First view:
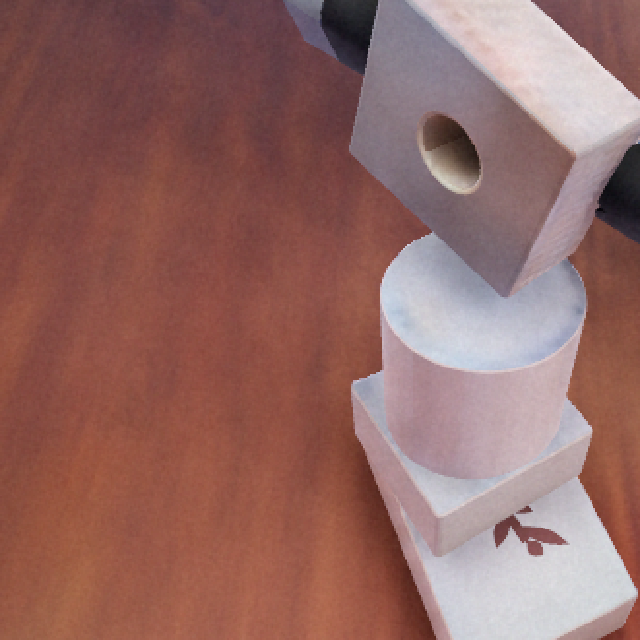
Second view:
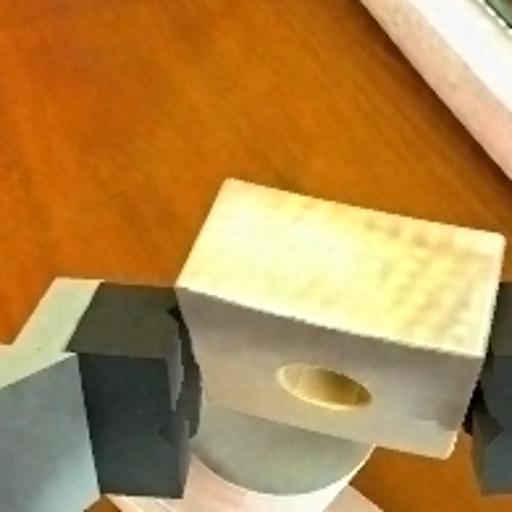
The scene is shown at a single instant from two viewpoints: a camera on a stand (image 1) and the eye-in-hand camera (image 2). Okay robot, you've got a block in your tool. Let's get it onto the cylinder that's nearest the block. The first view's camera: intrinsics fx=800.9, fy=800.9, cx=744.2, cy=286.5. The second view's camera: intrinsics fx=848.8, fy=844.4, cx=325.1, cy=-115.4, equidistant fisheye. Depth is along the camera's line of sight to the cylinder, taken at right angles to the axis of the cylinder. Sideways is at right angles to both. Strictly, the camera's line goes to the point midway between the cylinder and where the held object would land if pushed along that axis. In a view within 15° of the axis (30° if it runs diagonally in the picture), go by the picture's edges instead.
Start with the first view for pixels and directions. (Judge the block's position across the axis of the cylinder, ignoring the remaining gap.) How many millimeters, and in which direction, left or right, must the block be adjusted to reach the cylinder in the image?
3.9 mm, right
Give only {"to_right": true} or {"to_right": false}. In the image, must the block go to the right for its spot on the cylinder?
{"to_right": true}
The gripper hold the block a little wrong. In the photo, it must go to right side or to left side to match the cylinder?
Right side
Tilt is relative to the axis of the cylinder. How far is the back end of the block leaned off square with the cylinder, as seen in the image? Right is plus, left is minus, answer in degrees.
11°
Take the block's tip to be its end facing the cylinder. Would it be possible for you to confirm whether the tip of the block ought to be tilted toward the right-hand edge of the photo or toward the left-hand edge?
It ought to be tilted toward the right-hand edge.
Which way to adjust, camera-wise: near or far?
Near.
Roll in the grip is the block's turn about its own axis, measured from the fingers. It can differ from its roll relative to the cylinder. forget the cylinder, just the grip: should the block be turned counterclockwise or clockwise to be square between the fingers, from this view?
counterclockwise
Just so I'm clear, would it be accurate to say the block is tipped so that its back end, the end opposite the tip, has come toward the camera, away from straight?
Yes
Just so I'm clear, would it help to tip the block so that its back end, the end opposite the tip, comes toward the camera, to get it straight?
No
